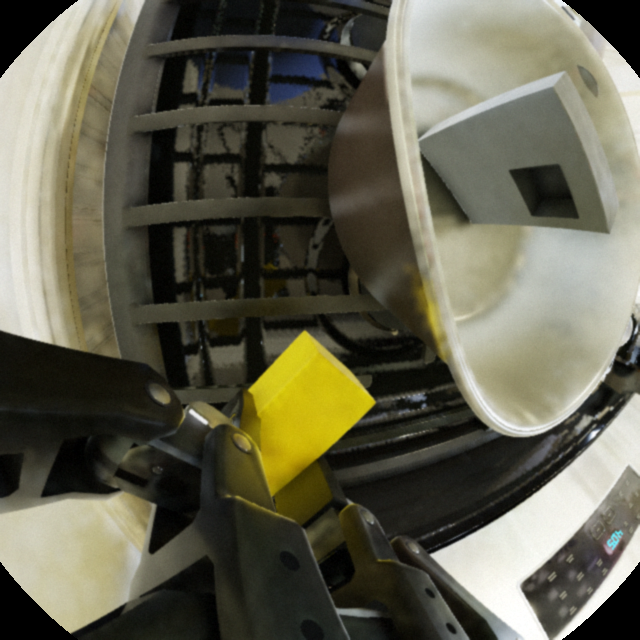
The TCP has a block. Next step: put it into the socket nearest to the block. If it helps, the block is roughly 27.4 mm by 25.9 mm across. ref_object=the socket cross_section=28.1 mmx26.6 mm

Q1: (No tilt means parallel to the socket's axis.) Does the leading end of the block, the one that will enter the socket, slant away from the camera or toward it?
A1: away

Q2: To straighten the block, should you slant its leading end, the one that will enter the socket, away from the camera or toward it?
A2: toward

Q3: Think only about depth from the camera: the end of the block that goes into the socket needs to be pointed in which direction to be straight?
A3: Toward the camera

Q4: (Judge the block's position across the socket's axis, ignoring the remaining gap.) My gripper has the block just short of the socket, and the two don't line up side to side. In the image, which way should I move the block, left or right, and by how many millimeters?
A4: Right, 18.6 mm
